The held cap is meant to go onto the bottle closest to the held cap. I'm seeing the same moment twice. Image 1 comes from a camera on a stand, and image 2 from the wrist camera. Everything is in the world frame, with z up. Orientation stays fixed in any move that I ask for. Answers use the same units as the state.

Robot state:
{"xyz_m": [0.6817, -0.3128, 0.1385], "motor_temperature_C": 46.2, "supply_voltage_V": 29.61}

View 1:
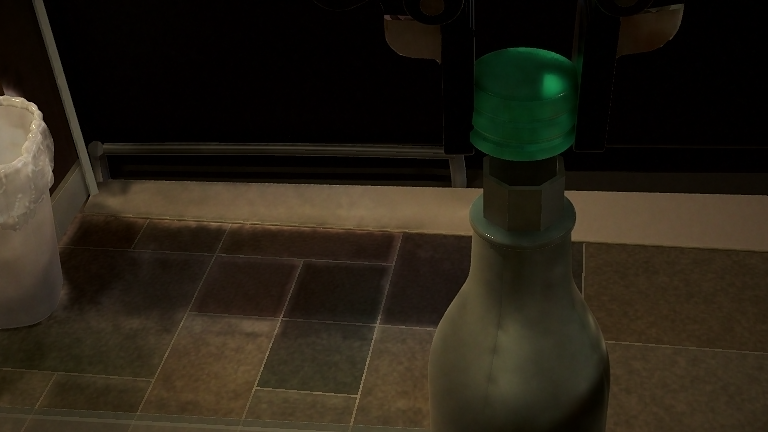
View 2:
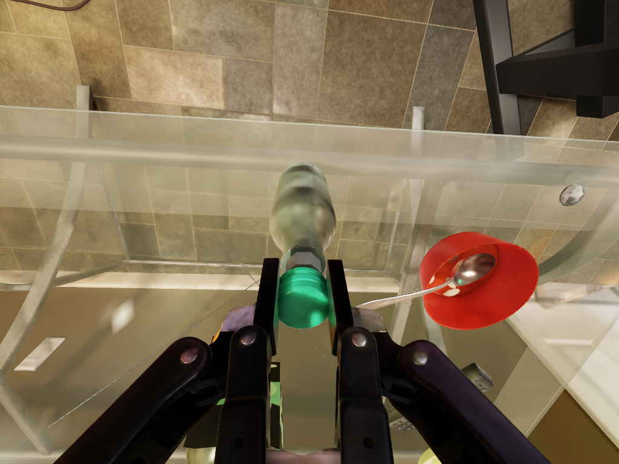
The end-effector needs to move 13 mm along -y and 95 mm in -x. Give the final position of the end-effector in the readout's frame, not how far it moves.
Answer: [0.5867, -0.3258, 0.1385]
